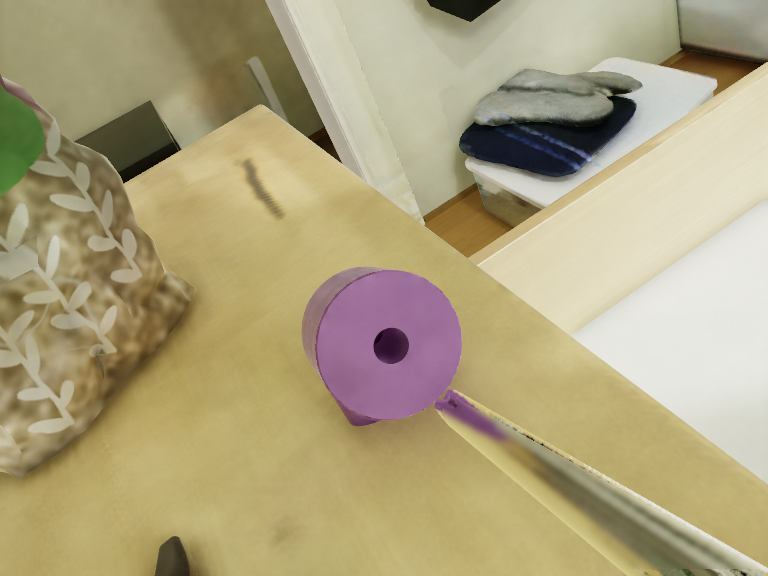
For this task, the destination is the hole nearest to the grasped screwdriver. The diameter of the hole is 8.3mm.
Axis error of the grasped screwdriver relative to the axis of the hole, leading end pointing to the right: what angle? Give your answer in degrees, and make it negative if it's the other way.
6.1
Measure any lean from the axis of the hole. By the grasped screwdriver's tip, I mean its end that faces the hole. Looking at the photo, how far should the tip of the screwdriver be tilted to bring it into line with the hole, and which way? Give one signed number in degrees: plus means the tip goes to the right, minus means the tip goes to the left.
-6.1°
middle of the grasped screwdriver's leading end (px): (445, 402)
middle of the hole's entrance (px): (391, 345)
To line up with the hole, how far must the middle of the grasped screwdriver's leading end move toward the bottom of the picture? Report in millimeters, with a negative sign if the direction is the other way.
-7.4
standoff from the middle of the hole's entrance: 25.3 mm
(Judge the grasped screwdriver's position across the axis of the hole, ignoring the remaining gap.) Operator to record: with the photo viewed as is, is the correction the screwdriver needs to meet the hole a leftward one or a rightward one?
Leftward
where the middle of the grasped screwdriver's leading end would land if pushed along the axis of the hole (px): (410, 377)
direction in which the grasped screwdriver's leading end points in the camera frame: [-0.12, 0.02, 0.99]
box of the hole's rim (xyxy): [373, 327, 408, 364]
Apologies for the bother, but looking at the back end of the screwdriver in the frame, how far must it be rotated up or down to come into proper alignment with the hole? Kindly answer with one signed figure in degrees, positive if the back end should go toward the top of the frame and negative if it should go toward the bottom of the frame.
-4.7°
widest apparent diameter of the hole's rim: 37 px
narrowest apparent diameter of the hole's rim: 35 px
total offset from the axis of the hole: 8.6 mm
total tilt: 7.7°
